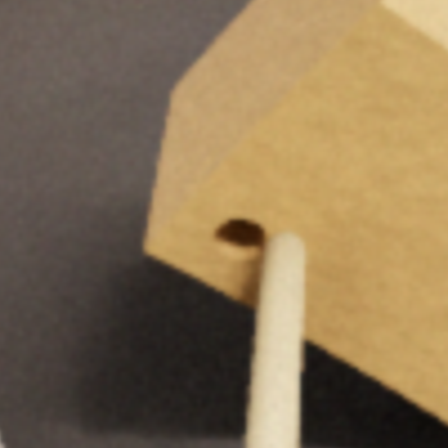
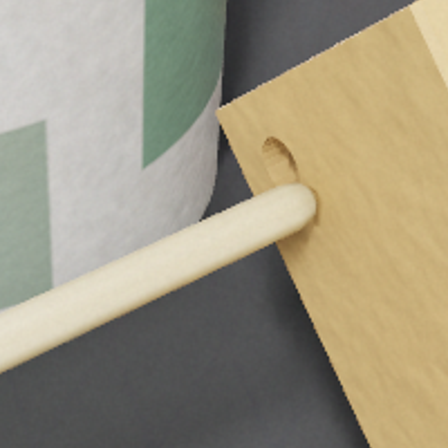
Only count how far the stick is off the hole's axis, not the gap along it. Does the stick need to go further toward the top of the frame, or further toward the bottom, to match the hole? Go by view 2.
Further toward the top

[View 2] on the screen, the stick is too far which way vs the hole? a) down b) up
a

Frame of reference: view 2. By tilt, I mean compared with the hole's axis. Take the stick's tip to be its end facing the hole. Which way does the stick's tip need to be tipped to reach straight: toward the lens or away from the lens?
Away from the lens, by 2°.

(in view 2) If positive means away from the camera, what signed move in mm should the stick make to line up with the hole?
+2.4 mm

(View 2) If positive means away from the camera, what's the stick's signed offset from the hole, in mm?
-2.4 mm
